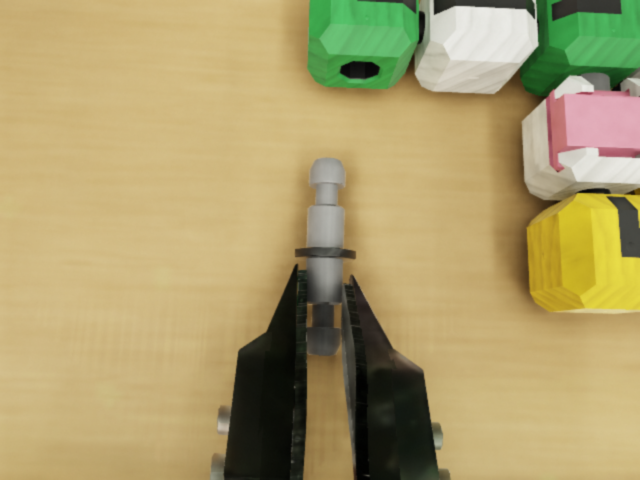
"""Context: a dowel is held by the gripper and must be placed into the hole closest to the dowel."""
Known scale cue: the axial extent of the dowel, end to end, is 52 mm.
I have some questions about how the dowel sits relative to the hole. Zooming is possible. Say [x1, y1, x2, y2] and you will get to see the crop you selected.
[190, 10, 480, 300]
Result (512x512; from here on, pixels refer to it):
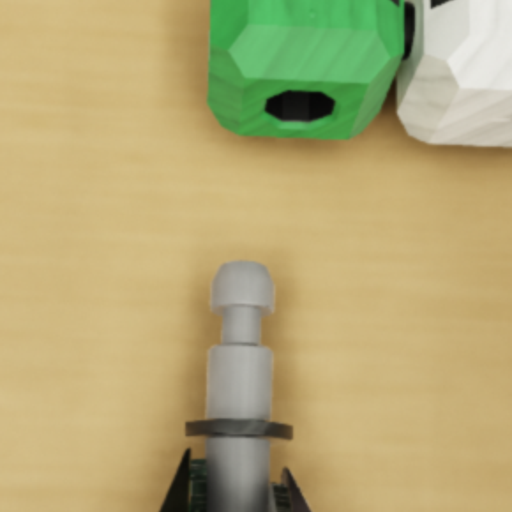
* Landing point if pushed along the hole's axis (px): (247, 114)
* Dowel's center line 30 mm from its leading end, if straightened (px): (238, 459)
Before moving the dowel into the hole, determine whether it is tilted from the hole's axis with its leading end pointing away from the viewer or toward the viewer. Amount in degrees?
0°
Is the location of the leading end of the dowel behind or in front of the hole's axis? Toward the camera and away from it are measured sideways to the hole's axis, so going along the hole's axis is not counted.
Behind
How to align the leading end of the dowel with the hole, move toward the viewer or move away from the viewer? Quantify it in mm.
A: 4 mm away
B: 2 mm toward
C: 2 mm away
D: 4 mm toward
B
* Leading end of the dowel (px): (243, 266)
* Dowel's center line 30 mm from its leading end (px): (237, 459)
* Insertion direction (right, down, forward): [0.03, -0.99, 0.15]
